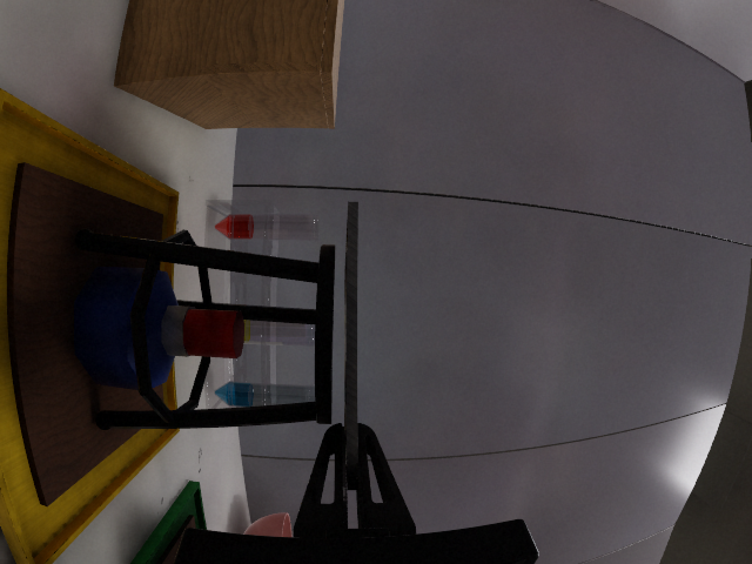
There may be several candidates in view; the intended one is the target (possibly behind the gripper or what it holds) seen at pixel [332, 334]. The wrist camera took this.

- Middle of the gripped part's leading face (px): (344, 348)
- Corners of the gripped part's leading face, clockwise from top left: (348, 201), (347, 490), (344, 435), (344, 268)
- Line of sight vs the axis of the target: 90 degrees
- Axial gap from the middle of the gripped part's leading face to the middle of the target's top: 7.1 mm
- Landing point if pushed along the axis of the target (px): (332, 348)
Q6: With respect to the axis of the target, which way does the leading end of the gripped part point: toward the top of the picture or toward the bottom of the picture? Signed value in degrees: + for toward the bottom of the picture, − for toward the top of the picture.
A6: +1
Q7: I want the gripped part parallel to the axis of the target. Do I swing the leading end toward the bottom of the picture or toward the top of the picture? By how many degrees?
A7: Up, 1 degree
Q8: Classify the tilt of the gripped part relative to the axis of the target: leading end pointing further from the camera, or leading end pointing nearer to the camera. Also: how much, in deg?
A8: Further, 1 degree
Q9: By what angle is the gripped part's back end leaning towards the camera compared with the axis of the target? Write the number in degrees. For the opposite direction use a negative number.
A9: +1
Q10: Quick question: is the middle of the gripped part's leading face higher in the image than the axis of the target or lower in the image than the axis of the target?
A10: Lower
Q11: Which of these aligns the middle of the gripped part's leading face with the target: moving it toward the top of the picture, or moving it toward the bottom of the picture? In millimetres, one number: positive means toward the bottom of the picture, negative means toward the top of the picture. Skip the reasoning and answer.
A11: -7.5
